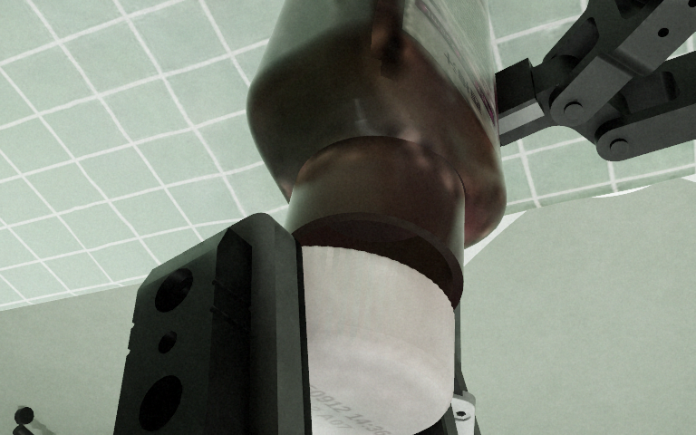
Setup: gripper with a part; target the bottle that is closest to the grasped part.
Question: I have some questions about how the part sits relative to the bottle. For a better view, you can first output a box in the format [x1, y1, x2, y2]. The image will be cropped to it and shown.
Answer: [200, 5, 630, 435]
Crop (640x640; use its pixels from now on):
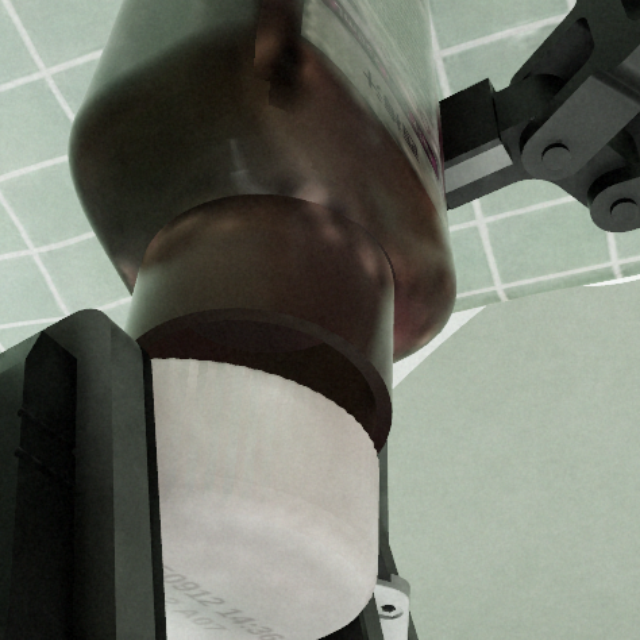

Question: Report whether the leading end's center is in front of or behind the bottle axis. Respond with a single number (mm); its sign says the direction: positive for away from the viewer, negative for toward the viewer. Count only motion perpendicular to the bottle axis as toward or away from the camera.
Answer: 0.6

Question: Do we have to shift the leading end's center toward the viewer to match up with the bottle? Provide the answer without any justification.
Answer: Yes

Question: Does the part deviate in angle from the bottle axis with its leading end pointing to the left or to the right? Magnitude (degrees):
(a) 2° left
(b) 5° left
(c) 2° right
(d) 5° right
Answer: a

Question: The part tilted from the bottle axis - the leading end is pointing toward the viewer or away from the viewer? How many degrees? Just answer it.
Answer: Toward, 9°

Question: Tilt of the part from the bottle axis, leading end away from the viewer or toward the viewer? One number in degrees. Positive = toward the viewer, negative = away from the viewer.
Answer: 9

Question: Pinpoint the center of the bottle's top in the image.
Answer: (248, 413)

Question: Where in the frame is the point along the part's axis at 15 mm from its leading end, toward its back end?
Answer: (183, 582)

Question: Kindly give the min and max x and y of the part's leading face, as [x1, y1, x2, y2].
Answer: [20, 356, 377, 537]

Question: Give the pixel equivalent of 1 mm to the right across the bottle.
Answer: 8.2

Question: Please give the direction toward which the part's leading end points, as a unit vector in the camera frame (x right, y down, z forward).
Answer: [0.09, -0.79, 0.60]

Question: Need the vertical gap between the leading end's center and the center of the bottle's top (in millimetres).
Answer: 7.5 mm

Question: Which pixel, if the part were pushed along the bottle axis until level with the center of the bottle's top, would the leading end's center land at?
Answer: (205, 411)

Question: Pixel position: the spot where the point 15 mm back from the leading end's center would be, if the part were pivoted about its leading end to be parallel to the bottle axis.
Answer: (179, 570)

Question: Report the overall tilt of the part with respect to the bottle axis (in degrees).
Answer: 10°
